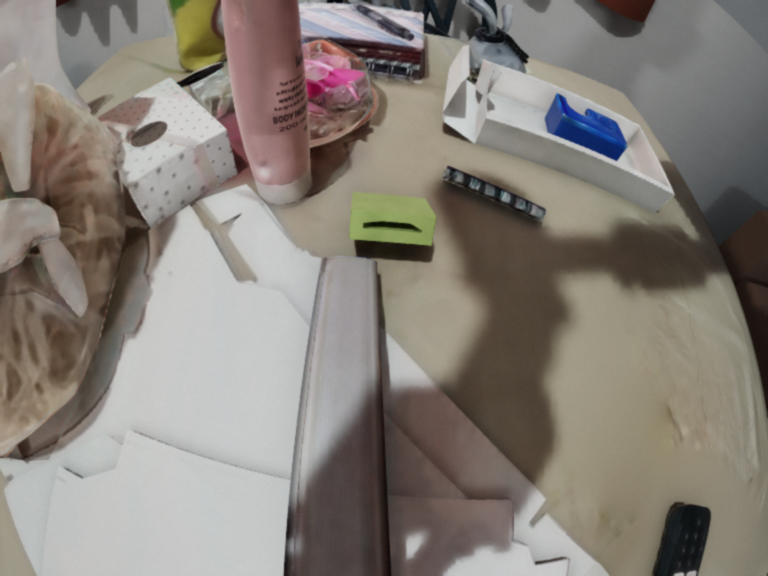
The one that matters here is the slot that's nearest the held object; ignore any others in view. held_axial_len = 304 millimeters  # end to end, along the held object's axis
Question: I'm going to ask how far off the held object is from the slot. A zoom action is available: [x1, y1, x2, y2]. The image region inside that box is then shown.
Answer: [210, 150, 460, 400]
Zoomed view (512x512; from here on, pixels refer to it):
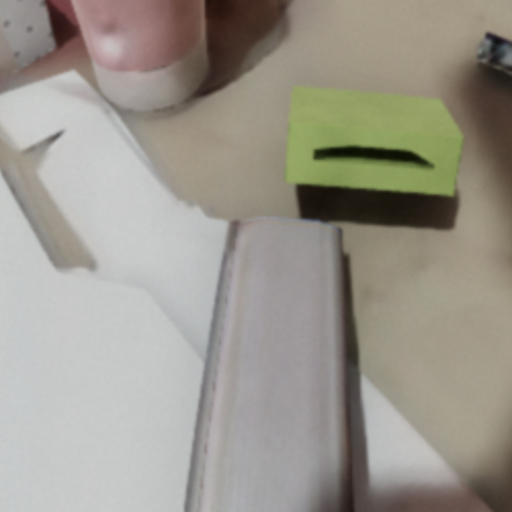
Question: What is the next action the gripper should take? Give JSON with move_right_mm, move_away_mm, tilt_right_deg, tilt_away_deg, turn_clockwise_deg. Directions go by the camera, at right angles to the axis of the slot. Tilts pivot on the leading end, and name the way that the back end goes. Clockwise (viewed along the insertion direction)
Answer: {"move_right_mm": 25.2, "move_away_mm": -16.4, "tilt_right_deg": 2, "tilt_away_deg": -9, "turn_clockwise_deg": 0}
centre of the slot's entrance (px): [375, 156]
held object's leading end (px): [285, 223]
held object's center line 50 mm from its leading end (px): [277, 355]
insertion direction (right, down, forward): [-0.06, -0.51, 0.86]
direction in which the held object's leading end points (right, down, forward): [-0.04, -0.64, 0.77]
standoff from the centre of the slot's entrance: 3.6 mm
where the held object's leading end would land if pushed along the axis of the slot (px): [286, 217]
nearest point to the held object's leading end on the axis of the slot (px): [376, 160]
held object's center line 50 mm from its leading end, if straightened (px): [279, 326]
